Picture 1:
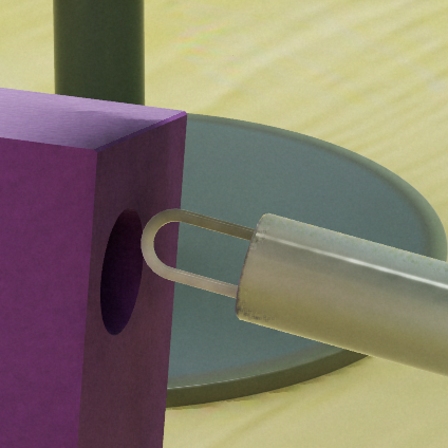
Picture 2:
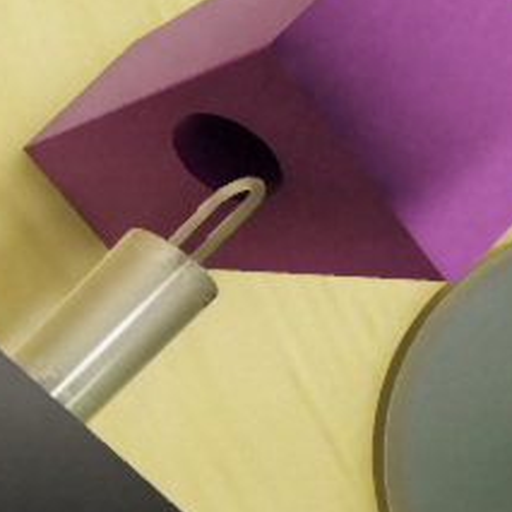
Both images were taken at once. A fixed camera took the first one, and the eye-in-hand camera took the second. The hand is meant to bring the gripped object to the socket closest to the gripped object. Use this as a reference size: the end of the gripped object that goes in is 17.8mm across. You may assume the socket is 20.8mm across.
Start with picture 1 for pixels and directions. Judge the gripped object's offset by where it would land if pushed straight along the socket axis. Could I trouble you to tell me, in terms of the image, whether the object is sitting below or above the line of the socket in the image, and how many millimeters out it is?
Above, 6 mm
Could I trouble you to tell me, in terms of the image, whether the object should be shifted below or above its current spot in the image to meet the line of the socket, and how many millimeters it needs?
Below, 6 mm
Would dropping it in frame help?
Yes
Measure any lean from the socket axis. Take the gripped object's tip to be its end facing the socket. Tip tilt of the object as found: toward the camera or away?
As found, the tip is tilted 8° toward the camera.
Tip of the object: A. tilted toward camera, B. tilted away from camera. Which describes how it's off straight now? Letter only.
A
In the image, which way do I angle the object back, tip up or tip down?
Tip down
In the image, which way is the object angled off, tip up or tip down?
Tip up
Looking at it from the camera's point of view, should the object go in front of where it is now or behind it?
front
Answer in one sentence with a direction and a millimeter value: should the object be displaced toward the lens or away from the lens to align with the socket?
It should be displaced 3 mm toward the lens.
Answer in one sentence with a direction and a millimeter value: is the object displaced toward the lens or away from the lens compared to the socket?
It is displaced 3 mm away from the lens.
